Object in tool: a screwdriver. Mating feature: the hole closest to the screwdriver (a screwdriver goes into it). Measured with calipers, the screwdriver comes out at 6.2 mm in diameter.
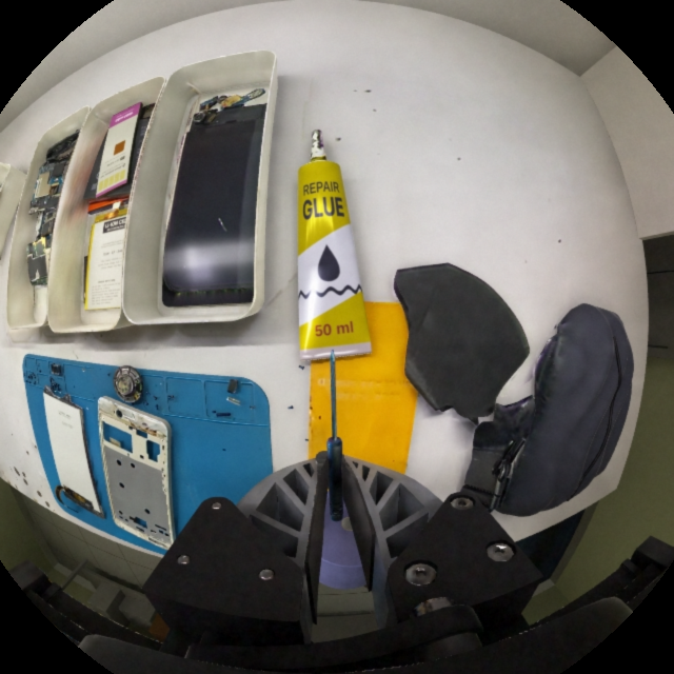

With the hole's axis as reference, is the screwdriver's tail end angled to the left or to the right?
Left
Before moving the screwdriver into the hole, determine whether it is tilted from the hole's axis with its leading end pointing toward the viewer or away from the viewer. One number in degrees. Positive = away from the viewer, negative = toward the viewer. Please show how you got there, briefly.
If it were straight, the screwdriver would be seen about 33° from end-on
It's seen about 43° from end-on
Its tail end leans 43 - 33 = 10° away from the viewer, so its leading end points toward the viewer
=> -10
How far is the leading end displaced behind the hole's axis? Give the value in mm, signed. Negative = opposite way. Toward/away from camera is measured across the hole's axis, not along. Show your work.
Leading end at [336, 517], hole at [349, 523]
Gap along the axis ≈ 8.5 mm
Pushed straight in, it lands at [335, 526]
Its miss has a component of 4.2 px toward the viewer
Scale that way ≈ 1.62 px/mm
Offset = 4.2 / 1.62 = 2.6 mm
=> -2.6
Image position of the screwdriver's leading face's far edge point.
[337, 513]
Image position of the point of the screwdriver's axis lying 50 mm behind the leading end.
[334, 428]
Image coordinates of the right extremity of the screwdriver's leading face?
[343, 518]
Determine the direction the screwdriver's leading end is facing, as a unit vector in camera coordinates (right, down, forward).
[0.02, 0.98, 0.17]
